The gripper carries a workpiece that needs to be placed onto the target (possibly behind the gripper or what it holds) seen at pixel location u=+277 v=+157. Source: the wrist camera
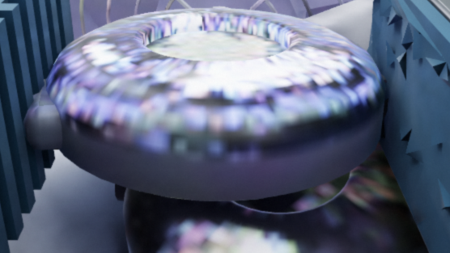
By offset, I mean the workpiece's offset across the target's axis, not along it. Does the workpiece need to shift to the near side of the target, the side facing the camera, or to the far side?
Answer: near
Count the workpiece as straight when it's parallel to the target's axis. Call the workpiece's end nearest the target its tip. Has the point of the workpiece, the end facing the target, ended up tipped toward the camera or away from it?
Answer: Toward the camera
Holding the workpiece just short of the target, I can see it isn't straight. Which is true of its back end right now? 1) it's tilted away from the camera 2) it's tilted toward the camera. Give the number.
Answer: 1
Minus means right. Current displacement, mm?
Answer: 8.6 mm
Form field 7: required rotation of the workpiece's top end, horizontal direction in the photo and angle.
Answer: Left, 4°
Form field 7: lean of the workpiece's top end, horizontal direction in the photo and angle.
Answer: Right, 4°
